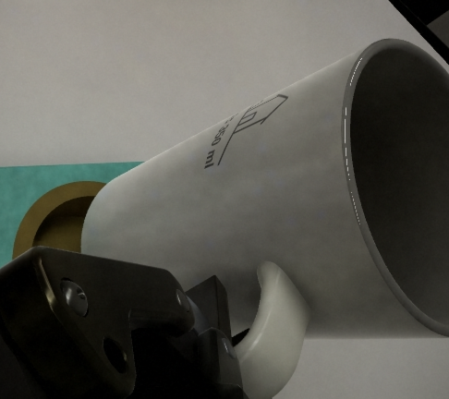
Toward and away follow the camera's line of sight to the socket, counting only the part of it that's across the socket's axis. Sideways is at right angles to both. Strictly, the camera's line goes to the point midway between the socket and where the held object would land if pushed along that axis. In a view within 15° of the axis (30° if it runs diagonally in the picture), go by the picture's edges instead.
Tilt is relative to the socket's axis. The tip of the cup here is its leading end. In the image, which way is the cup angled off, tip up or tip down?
Tip up
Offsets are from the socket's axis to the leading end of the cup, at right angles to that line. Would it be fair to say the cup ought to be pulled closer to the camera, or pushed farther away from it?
pulled
